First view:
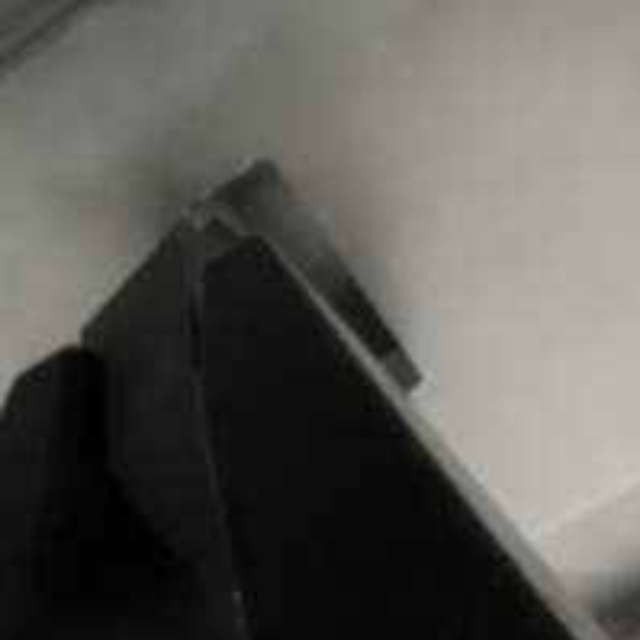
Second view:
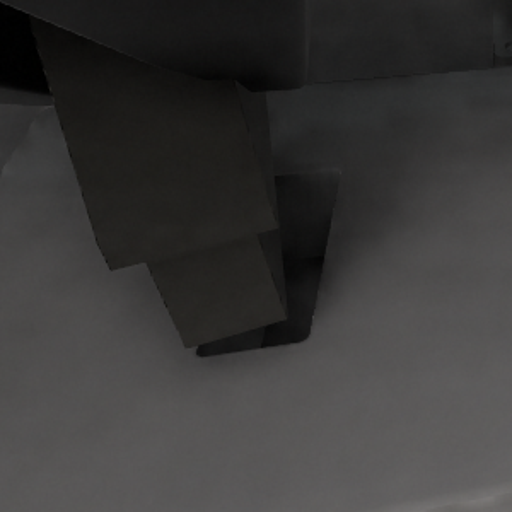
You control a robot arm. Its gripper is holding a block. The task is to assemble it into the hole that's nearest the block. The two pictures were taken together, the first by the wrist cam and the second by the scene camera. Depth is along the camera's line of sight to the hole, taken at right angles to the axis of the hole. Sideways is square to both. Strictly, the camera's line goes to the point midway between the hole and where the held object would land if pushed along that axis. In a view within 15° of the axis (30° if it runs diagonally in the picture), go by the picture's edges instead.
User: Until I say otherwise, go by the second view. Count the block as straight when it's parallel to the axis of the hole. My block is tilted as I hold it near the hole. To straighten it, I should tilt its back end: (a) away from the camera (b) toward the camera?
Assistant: b

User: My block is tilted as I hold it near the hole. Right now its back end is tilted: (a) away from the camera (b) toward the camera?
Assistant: a

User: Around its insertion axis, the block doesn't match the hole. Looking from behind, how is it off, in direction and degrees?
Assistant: Counter-clockwise by 13°

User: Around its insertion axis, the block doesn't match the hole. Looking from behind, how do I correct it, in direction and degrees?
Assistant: Clockwise by 13°

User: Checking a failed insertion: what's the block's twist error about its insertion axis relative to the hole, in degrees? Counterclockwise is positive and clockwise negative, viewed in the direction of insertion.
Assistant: 13°

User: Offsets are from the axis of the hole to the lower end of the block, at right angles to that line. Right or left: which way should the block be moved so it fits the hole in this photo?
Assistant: right
